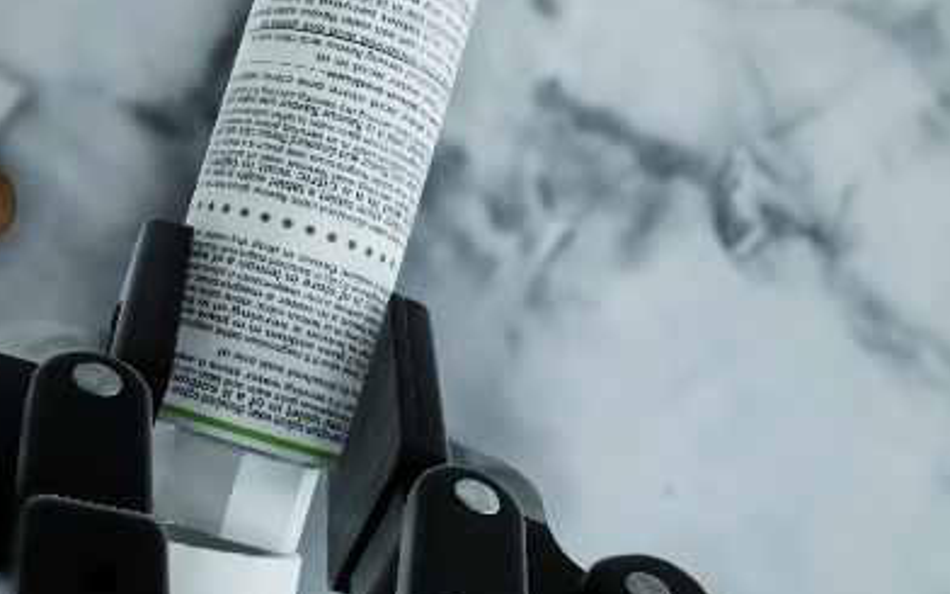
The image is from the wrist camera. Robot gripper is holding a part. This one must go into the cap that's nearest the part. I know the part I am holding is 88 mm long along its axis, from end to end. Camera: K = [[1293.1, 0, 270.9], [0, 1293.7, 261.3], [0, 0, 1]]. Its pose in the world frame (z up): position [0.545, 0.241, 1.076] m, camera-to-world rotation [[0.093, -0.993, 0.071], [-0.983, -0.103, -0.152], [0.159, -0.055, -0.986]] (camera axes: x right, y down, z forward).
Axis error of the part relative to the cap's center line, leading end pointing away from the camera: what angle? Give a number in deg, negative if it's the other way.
1

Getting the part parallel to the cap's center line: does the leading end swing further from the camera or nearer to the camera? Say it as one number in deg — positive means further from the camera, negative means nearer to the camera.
-1

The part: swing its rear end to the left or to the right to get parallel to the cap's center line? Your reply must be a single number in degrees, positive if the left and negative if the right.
6

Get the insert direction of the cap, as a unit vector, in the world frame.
[-0.99, 0.10, 0.04]

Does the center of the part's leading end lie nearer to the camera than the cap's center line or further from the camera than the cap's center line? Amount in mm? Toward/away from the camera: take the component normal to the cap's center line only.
Can't tell exactly from this view: somewhere between 4.0 mm nearer and 10.0 mm further. A closer look or another angle would help.

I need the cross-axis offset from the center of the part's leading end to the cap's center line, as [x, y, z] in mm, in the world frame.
[0.2, 1.9, 0.4]

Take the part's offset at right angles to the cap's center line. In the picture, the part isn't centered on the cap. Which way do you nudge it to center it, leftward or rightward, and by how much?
Leftward, 1.8 mm

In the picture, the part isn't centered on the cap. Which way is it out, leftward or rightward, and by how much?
Rightward, 1.8 mm

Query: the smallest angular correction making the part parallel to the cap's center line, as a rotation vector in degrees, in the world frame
[0, 2, 6]
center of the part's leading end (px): (208, 525)
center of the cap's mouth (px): (192, 535)
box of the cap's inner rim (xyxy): [97, 516, 287, 557]
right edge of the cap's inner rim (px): (288, 554)
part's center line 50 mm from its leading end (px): (318, 161)
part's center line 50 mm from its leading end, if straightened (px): (280, 152)
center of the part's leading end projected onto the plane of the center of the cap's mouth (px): (206, 538)
